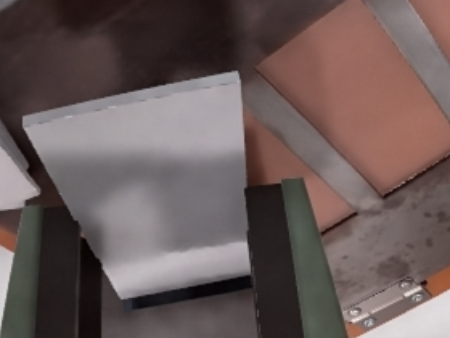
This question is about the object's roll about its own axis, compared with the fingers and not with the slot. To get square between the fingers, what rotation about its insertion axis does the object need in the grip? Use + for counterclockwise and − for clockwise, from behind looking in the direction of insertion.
-6.0°
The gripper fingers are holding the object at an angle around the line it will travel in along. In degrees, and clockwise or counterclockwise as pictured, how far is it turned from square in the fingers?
6.0 degrees, counterclockwise
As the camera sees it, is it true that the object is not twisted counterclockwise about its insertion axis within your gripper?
No
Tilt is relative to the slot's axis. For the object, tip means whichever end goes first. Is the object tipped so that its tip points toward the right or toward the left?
Its tip points toward the left.
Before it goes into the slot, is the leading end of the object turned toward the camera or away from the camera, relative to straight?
away
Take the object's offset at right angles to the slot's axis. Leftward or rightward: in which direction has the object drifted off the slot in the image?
Leftward
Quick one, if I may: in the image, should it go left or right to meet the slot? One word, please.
right
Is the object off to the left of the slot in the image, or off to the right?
It's off to the left.
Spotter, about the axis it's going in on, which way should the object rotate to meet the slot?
Clockwise
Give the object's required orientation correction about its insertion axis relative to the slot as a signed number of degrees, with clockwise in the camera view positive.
3.1°
